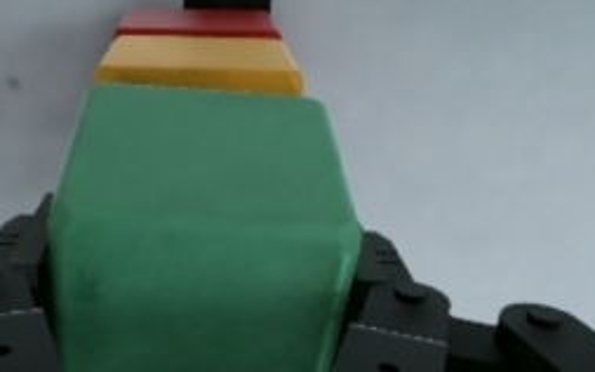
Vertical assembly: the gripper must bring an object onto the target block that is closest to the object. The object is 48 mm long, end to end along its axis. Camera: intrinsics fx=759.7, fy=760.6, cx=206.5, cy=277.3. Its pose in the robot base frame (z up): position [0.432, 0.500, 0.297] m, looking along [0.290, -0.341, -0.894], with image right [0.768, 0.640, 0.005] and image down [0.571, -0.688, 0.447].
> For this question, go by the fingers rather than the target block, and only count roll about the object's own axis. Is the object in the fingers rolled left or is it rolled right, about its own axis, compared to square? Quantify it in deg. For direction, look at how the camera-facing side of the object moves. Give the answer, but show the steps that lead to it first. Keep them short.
Across its leading end, its midline runs from [90, 182] to [308, 197]
Square in the fingers, that would run from [90, 185] to [308, 194]
So it's rolled about 2° right
So: right, 2 degrees

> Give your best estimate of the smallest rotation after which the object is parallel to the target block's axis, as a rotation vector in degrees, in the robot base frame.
[-9, -7, 0]

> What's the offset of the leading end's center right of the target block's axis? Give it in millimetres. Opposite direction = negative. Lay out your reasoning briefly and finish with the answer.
Leading end at [199, 190], target block at [197, 172]
Gap along the axis ≈ 17.6 mm
Pushed straight on, it lands at [200, 164]
Its miss has a component of 2.7 px right
Scale that way ≈ 4.21 px/mm
Offset = 2.7 / 4.21 = 0.6 mm
So: 0.6

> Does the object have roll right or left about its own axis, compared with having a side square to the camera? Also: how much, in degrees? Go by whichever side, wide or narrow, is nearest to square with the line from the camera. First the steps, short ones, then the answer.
Across its leading end, its midline runs from [90, 182] to [308, 197]
Square to the camera, that would run from [90, 187] to [308, 192]
So it's rolled about 3° right
So: right, 3 degrees

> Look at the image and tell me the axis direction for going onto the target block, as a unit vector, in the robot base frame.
[0.00, 0.00, -1.00]

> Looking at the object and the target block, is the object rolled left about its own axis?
no

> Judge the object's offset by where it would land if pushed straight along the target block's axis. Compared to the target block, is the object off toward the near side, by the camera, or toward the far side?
Toward the near side, 2.0 mm.

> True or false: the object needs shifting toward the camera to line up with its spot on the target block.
False

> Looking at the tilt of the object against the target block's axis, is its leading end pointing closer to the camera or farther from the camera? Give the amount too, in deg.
closer, 12 degrees

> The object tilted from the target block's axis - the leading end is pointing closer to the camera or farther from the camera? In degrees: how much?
closer, 12 degrees

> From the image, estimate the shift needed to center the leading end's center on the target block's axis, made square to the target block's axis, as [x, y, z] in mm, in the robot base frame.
[0.7, -1.9, 0.0]
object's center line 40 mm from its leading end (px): [197, 311]
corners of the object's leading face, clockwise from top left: [87, 77], [327, 95], [292, 282], [92, 270]
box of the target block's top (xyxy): [94, 69, 304, 264]
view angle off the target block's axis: 19 degrees
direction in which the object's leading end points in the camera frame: [0.00, -0.62, 0.78]
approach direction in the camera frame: [-0.01, -0.45, 0.89]
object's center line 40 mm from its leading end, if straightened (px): [198, 271]
